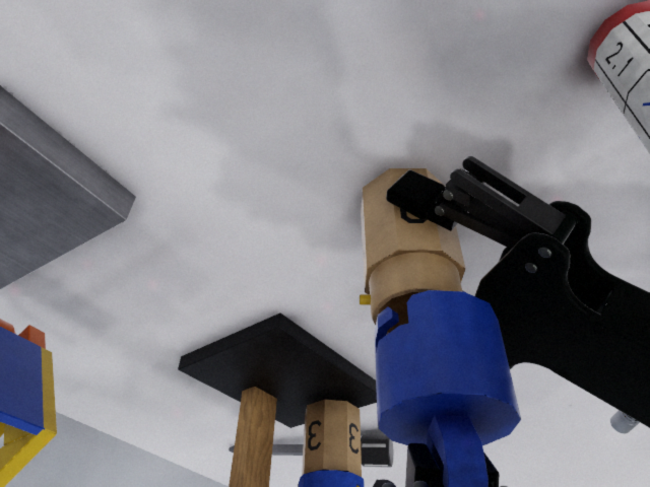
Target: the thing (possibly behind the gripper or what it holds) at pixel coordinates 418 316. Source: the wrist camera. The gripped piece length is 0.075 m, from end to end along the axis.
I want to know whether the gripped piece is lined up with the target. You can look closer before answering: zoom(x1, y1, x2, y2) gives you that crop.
zoom(330, 217, 600, 487)
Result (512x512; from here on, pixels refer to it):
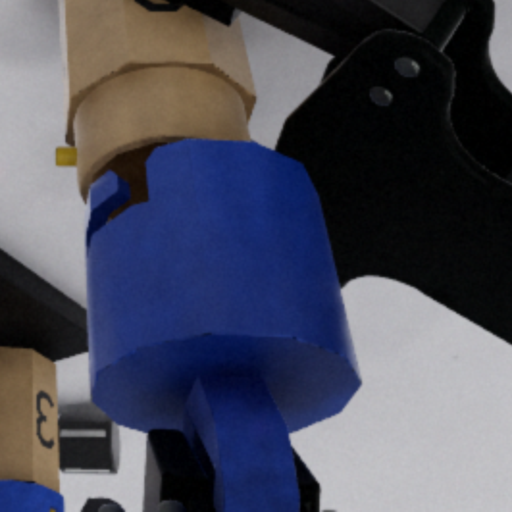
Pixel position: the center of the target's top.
(166, 187)
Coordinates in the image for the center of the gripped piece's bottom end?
(198, 206)
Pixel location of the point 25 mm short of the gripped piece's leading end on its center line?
(212, 314)
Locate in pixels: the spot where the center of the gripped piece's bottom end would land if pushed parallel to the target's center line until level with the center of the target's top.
(195, 188)
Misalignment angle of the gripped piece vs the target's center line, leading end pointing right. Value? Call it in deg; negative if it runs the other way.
1
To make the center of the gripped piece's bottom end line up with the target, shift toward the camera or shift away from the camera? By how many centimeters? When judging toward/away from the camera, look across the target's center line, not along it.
0.15 cm toward
